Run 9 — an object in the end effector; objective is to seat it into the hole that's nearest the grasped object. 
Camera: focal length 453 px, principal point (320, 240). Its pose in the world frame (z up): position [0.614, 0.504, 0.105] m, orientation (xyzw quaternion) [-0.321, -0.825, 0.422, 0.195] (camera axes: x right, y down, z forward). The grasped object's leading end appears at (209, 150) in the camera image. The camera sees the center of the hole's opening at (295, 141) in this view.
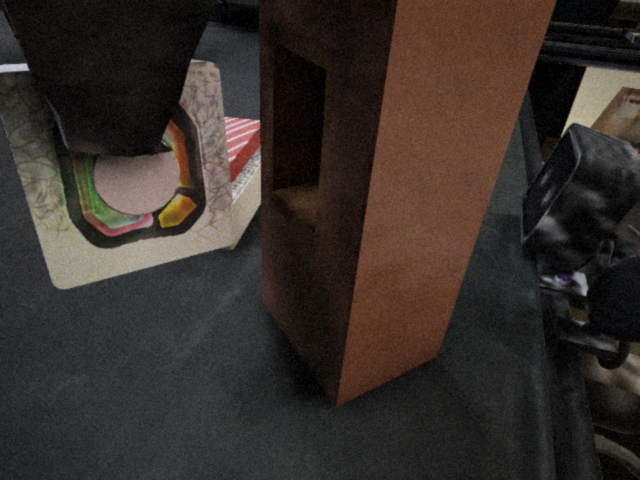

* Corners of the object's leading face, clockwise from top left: (182, 57), (219, 61), (237, 243), (203, 214)
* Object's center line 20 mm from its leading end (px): (117, 164)
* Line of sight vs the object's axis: 71°
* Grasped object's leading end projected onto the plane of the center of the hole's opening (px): (291, 135)
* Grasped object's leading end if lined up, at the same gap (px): (212, 156)
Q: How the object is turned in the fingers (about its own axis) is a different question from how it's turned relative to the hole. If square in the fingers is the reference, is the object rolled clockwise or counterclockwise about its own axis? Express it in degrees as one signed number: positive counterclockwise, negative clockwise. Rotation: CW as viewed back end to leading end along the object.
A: 6
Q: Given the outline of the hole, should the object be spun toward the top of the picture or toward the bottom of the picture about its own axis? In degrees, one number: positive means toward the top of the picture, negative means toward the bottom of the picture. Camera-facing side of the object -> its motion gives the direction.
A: -12
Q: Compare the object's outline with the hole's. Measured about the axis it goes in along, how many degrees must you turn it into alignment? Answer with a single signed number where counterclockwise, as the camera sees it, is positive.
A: -12 degrees
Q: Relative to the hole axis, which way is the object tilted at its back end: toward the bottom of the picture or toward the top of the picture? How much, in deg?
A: 1° up
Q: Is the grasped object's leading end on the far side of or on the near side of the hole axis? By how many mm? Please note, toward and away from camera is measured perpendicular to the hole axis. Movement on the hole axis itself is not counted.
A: 1.2 mm to the far side
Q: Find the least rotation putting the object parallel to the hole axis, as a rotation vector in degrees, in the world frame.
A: [0, 2, -2]
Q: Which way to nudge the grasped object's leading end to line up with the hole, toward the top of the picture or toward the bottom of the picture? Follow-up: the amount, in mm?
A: 1.4 mm down
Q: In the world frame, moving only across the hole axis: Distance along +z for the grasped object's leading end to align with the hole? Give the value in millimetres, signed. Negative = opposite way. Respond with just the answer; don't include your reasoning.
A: -0.8
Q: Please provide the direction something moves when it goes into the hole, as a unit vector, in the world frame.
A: [-0.97, 0.22, 0.00]
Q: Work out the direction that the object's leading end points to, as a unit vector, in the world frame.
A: [-0.98, 0.19, -0.04]
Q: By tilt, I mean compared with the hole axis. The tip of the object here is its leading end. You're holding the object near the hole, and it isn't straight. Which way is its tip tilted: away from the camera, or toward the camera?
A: away
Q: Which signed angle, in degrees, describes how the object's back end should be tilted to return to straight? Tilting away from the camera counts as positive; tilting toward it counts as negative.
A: +3°
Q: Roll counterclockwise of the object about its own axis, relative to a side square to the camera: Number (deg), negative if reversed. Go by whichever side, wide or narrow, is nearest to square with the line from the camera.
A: -14
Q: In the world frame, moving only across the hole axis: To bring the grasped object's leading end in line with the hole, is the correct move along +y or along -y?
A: +y
